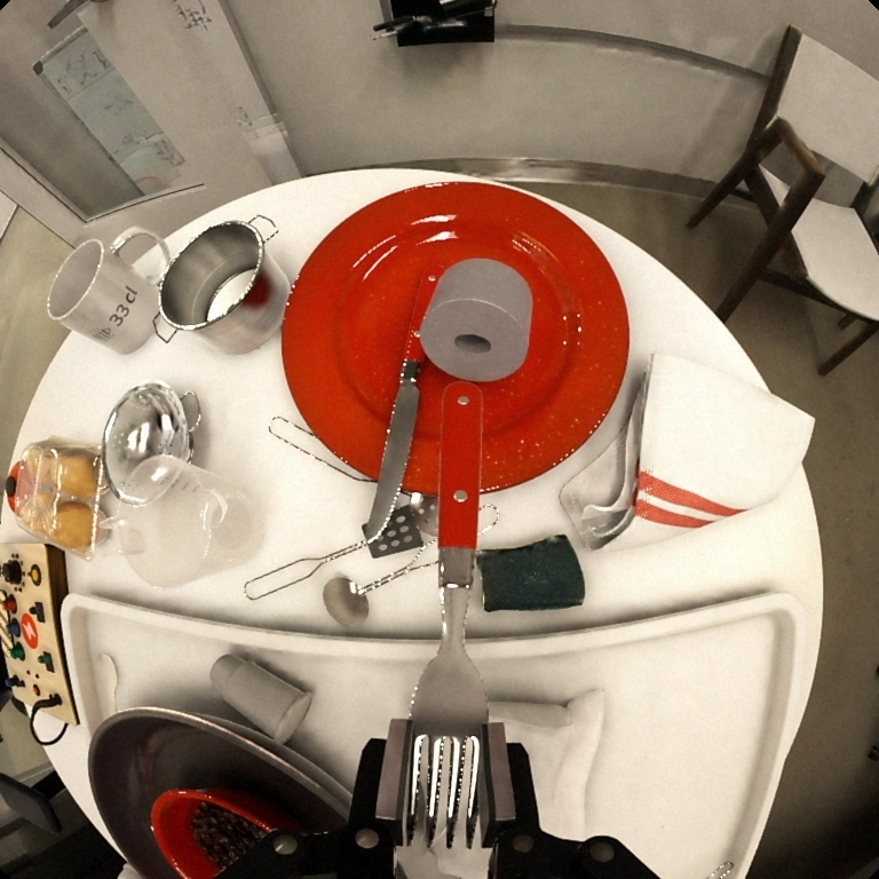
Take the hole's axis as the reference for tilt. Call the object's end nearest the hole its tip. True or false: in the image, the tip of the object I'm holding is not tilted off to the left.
False
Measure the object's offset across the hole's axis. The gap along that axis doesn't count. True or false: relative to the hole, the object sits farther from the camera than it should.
False
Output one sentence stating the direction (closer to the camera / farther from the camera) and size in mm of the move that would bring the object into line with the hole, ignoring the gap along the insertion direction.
Move it 4 mm farther from the camera.
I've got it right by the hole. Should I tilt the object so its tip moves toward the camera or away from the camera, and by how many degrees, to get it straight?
Tip toward the camera, 7°
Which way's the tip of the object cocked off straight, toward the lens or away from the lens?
Away
